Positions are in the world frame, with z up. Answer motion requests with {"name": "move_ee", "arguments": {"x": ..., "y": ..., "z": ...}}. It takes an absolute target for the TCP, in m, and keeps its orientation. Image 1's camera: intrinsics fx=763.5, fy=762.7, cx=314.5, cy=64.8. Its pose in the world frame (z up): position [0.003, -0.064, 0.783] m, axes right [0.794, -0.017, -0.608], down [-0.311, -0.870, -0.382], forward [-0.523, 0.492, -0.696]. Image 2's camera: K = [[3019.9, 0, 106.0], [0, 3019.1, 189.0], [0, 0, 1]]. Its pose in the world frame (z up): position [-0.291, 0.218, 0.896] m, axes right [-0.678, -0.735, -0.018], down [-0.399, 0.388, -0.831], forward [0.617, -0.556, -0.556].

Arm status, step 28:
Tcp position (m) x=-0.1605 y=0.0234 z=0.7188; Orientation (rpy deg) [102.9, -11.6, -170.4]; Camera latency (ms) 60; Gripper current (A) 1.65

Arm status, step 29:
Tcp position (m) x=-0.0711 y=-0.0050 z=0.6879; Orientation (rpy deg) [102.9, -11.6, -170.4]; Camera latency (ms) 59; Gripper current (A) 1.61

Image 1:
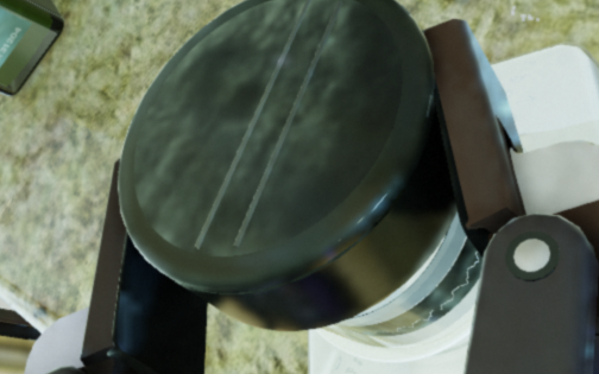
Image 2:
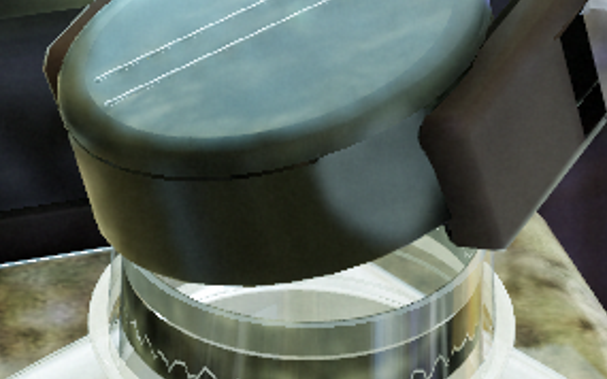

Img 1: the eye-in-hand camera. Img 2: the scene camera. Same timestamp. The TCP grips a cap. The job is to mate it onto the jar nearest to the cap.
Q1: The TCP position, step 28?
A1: x=-0.1605 y=0.0234 z=0.7188
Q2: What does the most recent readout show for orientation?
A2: [102.9, -11.6, -170.4]
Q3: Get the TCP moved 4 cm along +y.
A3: {"name": "move_ee", "arguments": {"x": -0.0711, "y": 0.0350, "z": 0.6879}}
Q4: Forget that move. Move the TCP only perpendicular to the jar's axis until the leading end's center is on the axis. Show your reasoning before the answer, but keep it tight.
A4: Now at x=-0.0711 y=-0.0050 z=0.6879
Move by x=-0.0002 y=0.0000 z=0.0000
x: -0.0711 - 0.0002 = -0.0713
y: -0.0050 + 0.0000 = -0.0050
z: 0.6879 + 0.0000 = 0.6879
=> {"name": "move_ee", "arguments": {"x": -0.0713, "y": -0.0050, "z": 0.6879}}
